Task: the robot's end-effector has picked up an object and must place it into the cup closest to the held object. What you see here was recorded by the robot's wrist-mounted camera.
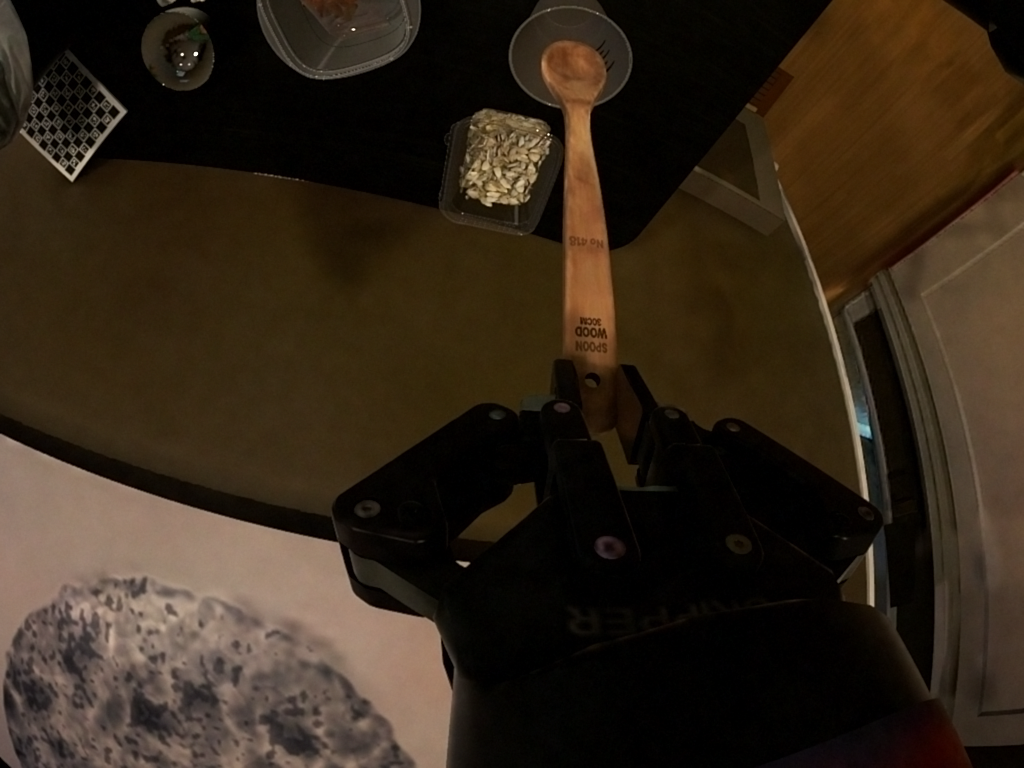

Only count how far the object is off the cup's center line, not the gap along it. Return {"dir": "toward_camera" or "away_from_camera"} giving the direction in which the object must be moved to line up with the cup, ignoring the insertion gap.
{"dir": "away_from_camera"}

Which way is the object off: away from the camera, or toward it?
toward

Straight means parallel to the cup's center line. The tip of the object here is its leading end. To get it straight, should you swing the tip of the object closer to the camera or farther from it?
farther

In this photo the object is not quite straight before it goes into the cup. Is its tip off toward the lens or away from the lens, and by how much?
Toward the lens, 4°
